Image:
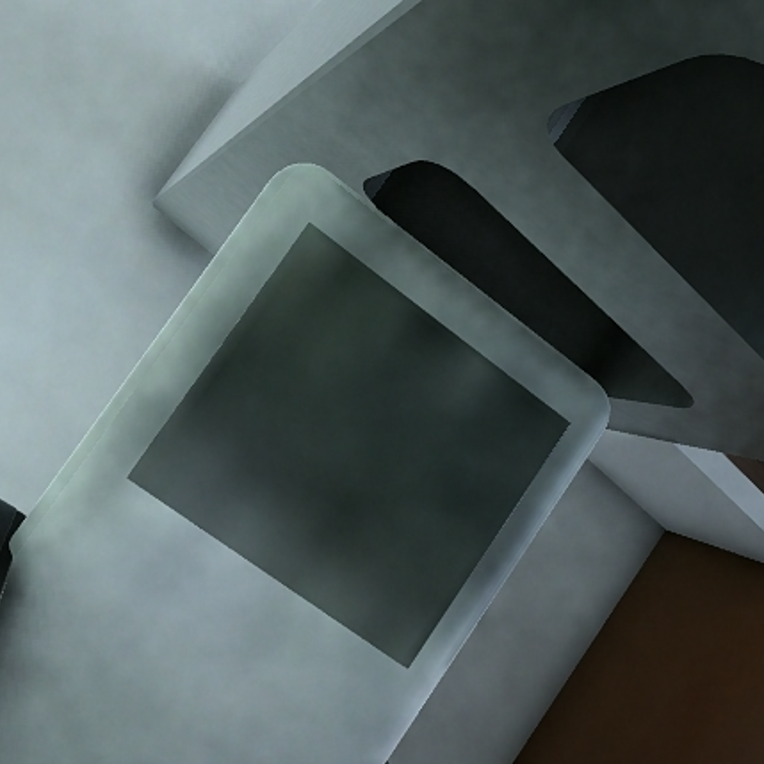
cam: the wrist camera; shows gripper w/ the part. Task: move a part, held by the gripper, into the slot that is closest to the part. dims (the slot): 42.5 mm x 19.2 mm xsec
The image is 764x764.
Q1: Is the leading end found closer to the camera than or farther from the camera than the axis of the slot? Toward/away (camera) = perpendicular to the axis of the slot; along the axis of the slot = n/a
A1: Closer
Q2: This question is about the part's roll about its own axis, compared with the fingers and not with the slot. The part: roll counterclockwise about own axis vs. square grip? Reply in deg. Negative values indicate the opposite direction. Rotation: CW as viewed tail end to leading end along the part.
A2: 7
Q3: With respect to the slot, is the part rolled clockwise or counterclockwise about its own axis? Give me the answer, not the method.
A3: Counterclockwise
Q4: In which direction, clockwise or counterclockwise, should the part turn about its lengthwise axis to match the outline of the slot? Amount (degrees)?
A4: Clockwise, 9°
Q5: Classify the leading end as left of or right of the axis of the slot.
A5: Left
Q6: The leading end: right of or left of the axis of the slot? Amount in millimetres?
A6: Left, 8.0 mm
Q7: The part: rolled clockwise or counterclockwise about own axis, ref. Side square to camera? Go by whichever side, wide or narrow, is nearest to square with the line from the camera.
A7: Clockwise
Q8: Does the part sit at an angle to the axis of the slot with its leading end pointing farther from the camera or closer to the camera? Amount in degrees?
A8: Closer, 1°
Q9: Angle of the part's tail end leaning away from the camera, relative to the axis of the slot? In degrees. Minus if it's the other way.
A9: 1
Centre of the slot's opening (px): (525, 294)
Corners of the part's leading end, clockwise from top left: (308, 143), (629, 396), (543, 391), (276, 185)
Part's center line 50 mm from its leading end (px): (163, 685)
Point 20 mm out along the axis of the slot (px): (426, 441)
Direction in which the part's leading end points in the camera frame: [0.58, -0.81, 0.08]
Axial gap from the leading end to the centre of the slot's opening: 6.1 mm
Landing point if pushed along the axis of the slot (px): (473, 238)
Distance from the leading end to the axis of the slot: 10.0 mm
